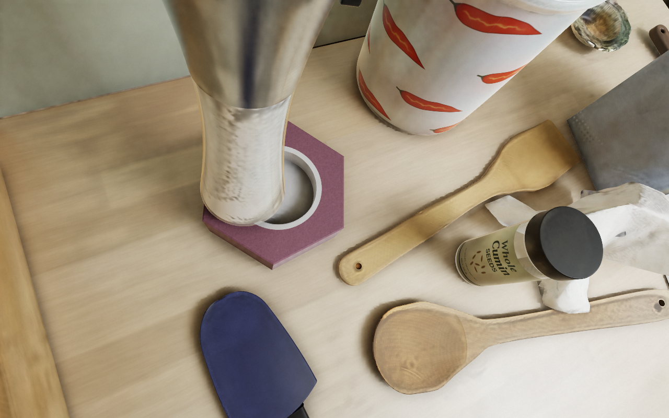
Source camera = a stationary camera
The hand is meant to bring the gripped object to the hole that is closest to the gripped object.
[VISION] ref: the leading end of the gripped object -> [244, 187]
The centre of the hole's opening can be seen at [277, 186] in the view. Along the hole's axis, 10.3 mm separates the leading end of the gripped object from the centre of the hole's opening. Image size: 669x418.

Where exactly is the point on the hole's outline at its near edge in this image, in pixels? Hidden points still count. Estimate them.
[278, 224]
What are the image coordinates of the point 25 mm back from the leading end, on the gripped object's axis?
[244, 172]
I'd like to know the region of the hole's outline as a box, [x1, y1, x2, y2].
[237, 150, 316, 224]
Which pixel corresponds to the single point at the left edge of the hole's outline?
[237, 185]
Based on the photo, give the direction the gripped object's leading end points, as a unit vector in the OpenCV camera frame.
[-0.24, 0.36, 0.90]
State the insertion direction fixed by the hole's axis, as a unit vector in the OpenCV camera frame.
[-0.20, 0.26, 0.94]
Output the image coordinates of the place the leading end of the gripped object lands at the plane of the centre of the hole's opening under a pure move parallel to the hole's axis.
[244, 191]
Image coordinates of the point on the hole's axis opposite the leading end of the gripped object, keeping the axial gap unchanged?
[278, 181]
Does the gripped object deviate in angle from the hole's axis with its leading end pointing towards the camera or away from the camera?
Towards
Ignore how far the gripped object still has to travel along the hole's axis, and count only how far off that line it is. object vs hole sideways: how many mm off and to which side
25.7 mm, left
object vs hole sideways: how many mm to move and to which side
25.7 mm, right
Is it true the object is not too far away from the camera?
Yes
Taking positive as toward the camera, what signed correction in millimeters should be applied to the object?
-4.9 mm
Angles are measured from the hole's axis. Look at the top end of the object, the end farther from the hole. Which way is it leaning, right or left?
Right
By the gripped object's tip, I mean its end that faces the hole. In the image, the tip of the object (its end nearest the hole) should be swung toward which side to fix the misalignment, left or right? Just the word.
right
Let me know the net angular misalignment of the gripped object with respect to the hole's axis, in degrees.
6
